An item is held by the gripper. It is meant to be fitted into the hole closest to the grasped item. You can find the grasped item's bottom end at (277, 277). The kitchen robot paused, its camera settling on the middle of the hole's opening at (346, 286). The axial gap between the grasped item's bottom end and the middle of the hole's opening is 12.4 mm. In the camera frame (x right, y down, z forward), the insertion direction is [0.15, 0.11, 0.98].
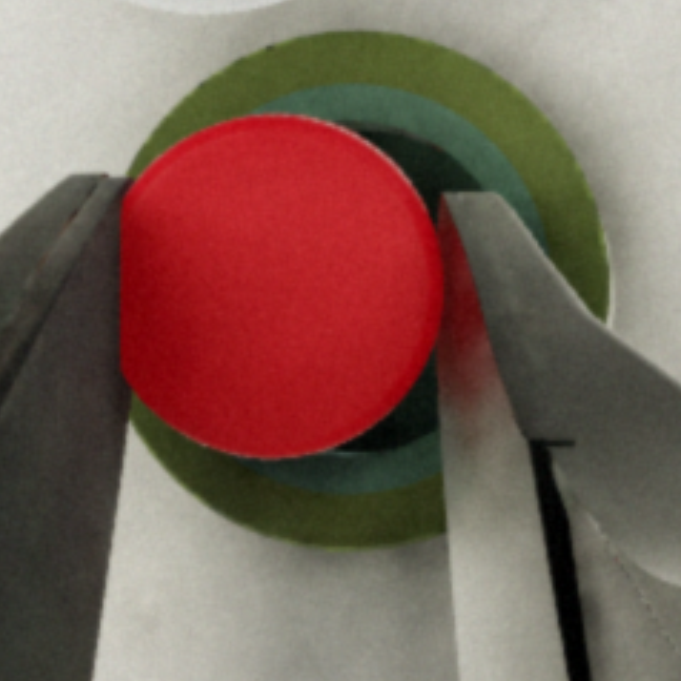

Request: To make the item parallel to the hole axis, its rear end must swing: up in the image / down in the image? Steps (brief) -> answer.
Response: Leading end at (277, 277)
10 mm back along its center line: (271, 287)
If it were straight, that would be at (252, 271)
The difference has a component of 16.2 px down in the image
At about 11.16 px/mm, that's 16.2 / 11.16 = 1.5 mm
Its rear end leans asin(1.5 / 10) = 9° that way, so its leading end points up in the image
=> Up
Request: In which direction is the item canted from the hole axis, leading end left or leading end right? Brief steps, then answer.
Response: Leading end at (277, 277)
10 mm back along its center line: (271, 287)
If it were straight, that would be at (252, 271)
The difference has a component of 19.4 px right
At about 10.89 px/mm, that's 19.4 / 10.89 = 1.8 mm
Its rear end leans asin(1.8 / 10) = 10° that way, so its leading end points left
=> Left
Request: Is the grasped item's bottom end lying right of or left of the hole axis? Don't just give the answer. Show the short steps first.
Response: Leading end at (277, 277), hole at (346, 286)
Gap along the axis ≈ 12.4 mm
Pushed straight in, it lands at (304, 285)
Its miss has a component of 41.5 px left
Scale that way ≈ 9.52 px/mm
Offset = 41.5 / 9.52 = 4.4 mm
=> Left
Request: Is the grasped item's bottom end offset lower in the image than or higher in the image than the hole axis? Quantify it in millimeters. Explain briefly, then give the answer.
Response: Leading end at (277, 277), hole at (346, 286)
Gap along the axis ≈ 12.4 mm
Pushed straight in, it lands at (304, 285)
Its miss has a component of 1.4 px up in the image
Scale that way ≈ 9.7 px/mm
Offset = 1.4 / 9.7 = 0.1 mm
=> Higher, 0.1 mm
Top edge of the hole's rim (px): (346, 120)
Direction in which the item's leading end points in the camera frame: [-0.03, -0.04, 1.00]
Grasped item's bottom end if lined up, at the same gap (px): (321, 279)
